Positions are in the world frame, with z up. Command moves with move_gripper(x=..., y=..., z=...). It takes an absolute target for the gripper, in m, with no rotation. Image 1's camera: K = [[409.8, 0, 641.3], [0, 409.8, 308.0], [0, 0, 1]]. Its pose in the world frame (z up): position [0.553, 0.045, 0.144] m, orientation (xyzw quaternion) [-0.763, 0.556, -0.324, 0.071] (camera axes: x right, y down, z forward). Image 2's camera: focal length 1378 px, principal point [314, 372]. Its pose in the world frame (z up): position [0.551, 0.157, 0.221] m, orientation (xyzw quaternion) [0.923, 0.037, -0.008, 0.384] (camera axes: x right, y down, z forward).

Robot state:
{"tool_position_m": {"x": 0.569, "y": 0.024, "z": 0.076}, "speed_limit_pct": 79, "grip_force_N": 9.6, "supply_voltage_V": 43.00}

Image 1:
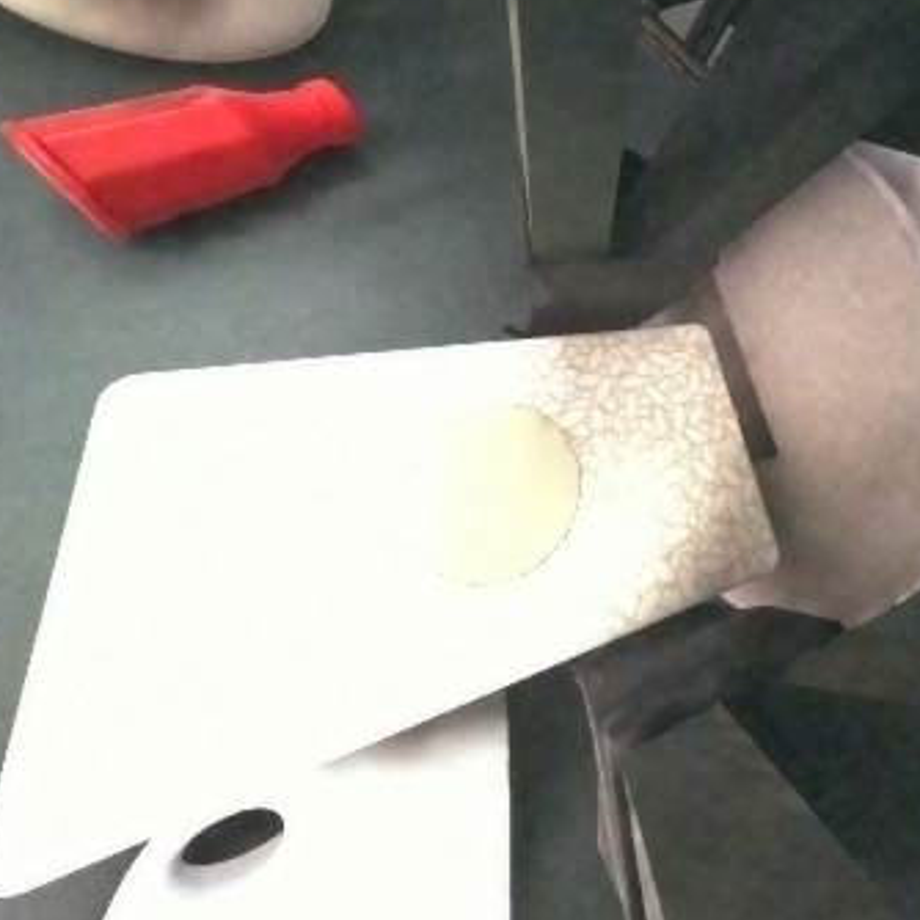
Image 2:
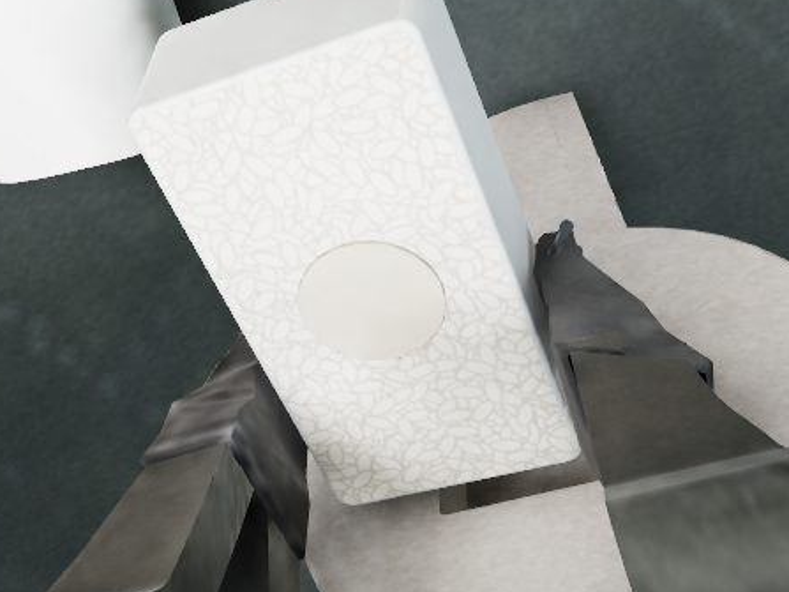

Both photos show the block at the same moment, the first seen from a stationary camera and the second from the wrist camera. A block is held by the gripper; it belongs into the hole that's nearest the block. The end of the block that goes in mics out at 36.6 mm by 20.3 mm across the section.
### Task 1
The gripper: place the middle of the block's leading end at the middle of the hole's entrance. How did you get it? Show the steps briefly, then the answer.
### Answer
Now at {"x": 0.569, "y": 0.024, "z": 0.076}
Move by {"x": 0.015, "y": 0.003, "z": 0.000}
x: 0.569 + 0.015 = 0.584
y: 0.024 + 0.003 = 0.027
z: 0.076 + 0.000 = 0.076
Final answer: move_gripper(x=0.584, y=0.027, z=0.076)
